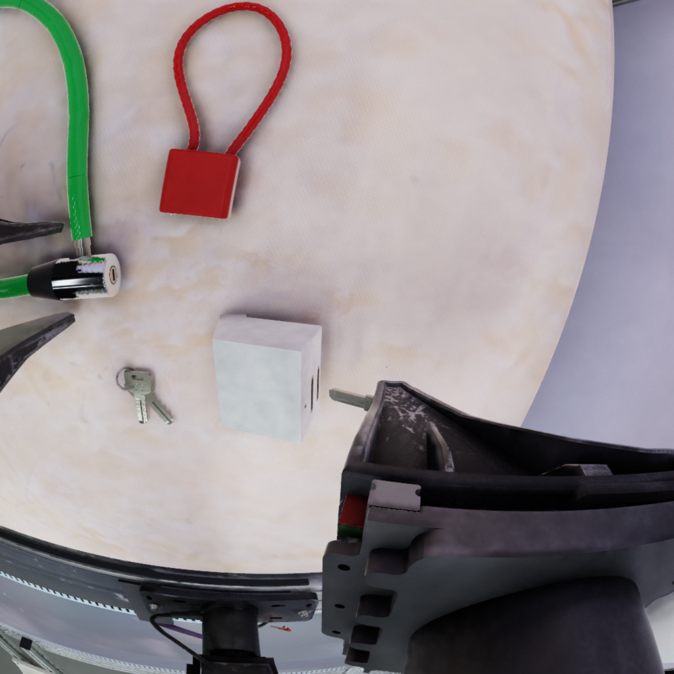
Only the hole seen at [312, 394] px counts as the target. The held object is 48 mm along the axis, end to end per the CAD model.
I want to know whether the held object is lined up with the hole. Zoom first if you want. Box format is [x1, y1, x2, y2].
[290, 340, 390, 440]
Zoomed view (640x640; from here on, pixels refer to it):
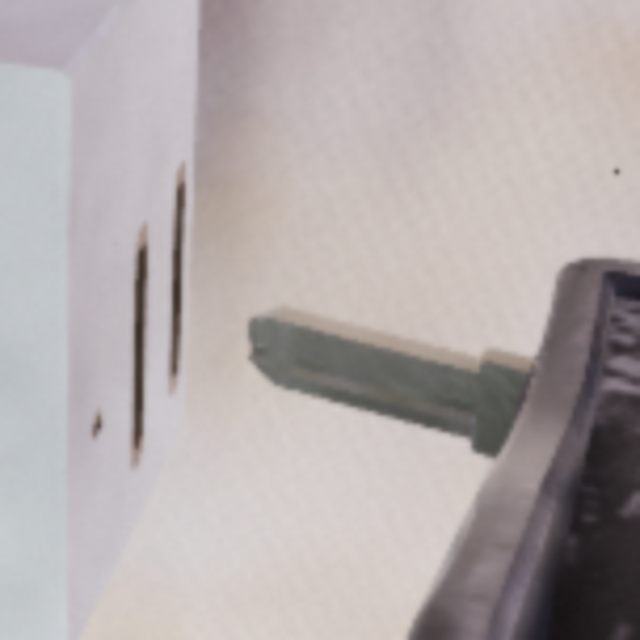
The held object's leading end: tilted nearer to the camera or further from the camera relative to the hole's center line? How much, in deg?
Further, 12°
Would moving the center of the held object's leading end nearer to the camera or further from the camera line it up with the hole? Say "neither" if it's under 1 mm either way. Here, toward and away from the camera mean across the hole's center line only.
Further
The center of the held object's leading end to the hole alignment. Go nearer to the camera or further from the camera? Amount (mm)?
Further, 8 mm
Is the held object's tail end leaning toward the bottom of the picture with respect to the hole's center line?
Yes
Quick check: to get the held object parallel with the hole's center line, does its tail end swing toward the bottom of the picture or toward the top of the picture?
Up
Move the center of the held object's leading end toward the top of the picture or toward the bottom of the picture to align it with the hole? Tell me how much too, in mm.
Down, 2 mm
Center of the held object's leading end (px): (251, 338)
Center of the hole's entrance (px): (139, 349)
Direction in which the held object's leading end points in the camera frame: [-0.90, -0.18, 0.39]
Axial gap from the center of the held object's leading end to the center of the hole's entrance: 10 mm
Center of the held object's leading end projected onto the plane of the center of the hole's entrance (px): (120, 317)
